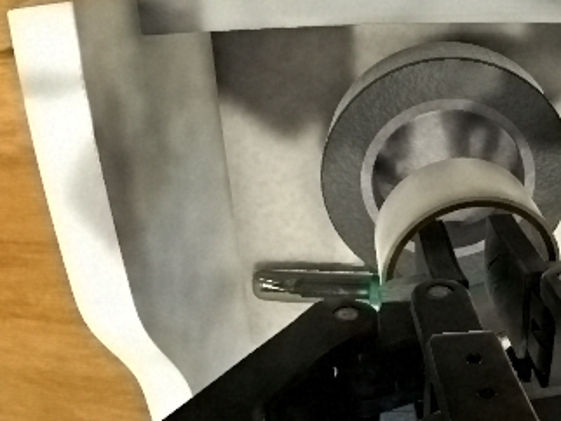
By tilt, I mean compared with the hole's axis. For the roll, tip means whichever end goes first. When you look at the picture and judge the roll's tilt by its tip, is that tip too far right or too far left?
The tip is too far left.
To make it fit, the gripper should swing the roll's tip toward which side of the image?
Right
